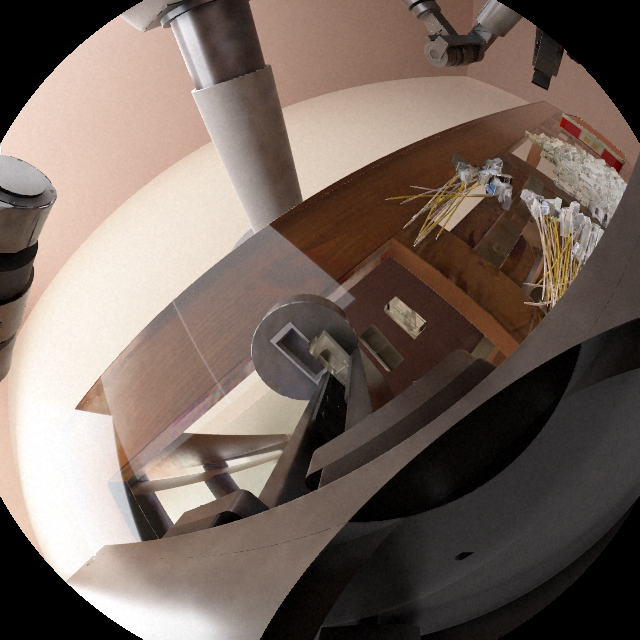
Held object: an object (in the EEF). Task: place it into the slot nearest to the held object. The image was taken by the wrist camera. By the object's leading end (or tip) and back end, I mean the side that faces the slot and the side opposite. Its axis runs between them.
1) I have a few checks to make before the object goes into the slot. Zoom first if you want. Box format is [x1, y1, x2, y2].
[250, 230, 450, 430]
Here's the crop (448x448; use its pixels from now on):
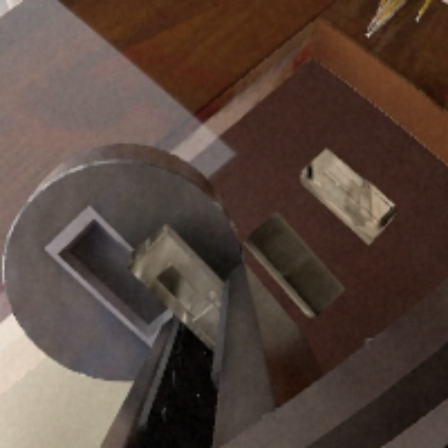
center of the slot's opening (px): (122, 281)
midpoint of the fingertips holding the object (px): (235, 334)
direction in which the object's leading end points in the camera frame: [0.00, -0.28, 0.96]
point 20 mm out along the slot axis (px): (118, 323)
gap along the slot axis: 2.3 mm
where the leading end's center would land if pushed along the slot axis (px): (190, 278)
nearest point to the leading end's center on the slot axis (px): (122, 285)
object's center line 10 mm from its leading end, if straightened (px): (194, 302)
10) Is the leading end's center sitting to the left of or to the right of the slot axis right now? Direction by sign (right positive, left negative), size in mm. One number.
+15.0
